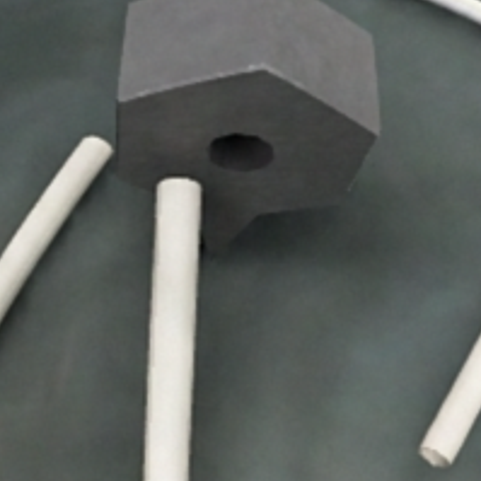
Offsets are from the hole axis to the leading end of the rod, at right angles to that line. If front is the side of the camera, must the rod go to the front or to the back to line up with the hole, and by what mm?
To the front, 3.2 mm.
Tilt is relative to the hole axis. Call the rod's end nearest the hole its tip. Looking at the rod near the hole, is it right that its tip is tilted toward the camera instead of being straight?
Yes
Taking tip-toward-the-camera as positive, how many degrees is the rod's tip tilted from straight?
12 degrees
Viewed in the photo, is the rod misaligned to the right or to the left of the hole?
Left
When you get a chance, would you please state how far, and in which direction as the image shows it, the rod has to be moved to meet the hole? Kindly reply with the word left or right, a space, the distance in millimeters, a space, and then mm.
right 7.3 mm
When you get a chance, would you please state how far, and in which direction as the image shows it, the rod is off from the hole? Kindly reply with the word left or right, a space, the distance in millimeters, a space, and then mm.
left 7.3 mm
